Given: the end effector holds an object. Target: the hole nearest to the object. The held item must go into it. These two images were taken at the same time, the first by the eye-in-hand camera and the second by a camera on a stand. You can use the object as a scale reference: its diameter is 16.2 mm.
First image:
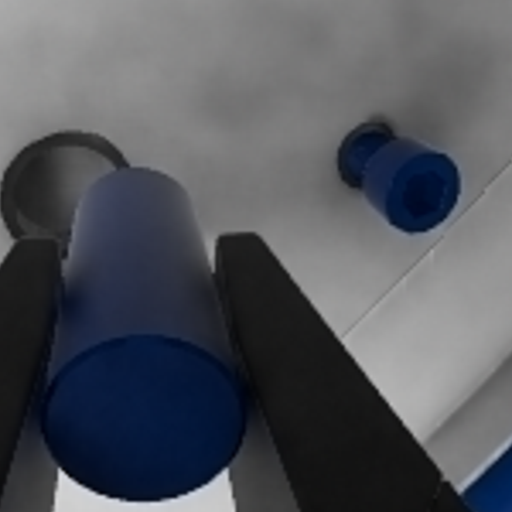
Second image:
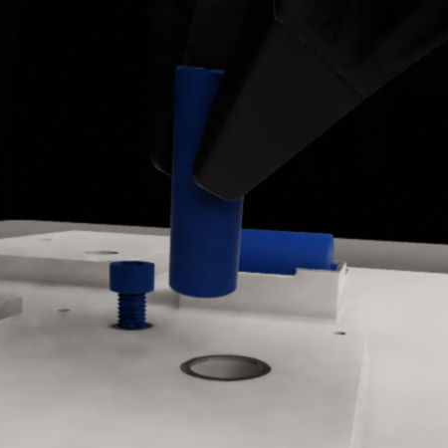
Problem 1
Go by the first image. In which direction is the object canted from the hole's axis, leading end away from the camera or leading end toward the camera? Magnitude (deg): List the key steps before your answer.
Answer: If it were straight, the object would be seen about 26° from end-on
It's seen about 19° from end-on
Its rear end leans 26 - 19 = 7° toward the camera, so its leading end points away from the camera
Answer: away, 7°
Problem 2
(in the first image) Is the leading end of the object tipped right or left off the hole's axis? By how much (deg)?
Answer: right, 8°
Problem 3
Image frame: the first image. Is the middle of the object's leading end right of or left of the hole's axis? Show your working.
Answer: Leading end at [136, 225], hole at [69, 199]
Gap along the axis ≈ 18.6 mm
Pushed straight in, it lands at [112, 177]
Its miss has a component of 48.6 px right
Scale that way ≈ 6.62 px/mm
Offset = 48.6 / 6.62 = 7.3 mm
Answer: right
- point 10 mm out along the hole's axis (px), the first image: [77, 224]
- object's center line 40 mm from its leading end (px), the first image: [141, 372]
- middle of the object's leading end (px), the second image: [203, 286]
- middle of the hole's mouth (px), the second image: [226, 366]
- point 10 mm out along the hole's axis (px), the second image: [227, 326]
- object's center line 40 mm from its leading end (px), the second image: [212, 113]
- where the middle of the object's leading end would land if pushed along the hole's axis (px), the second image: [201, 361]
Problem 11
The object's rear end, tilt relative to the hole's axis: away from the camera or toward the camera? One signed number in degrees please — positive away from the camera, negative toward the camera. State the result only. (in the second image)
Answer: -11
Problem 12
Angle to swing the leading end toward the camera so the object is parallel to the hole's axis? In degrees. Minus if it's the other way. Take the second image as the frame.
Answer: 11
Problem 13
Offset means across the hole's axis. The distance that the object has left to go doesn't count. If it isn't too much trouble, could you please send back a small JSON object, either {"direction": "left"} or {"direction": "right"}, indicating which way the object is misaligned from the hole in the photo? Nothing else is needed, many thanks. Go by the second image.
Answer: {"direction": "left"}
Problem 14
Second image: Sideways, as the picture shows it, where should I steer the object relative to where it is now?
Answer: Further right
